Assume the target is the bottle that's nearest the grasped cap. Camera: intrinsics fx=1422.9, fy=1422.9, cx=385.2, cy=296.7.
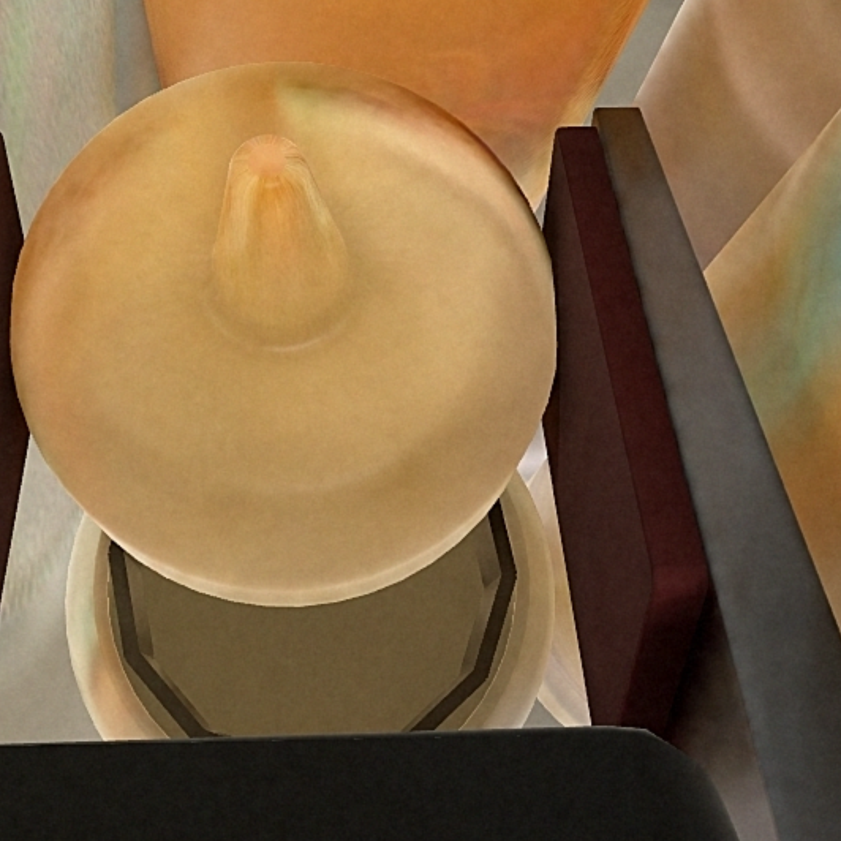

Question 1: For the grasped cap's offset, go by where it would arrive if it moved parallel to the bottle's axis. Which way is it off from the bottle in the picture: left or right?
Left
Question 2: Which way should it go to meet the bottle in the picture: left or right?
Right
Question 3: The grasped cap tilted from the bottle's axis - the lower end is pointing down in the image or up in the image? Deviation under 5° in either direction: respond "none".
none
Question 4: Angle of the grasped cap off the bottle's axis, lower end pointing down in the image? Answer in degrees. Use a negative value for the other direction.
1
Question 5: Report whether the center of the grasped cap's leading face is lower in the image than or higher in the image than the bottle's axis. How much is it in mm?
Higher, 16.1 mm
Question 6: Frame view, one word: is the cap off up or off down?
up
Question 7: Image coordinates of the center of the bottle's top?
[313, 563]
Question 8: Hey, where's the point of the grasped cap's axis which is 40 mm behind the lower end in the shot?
[267, 168]
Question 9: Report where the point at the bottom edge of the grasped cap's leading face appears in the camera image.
[286, 608]
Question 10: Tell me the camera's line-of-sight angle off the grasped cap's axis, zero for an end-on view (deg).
16°
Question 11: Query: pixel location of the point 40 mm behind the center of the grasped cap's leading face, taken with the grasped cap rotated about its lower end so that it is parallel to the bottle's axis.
[282, 176]
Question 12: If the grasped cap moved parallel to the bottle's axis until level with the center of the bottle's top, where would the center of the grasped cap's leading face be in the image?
[293, 387]
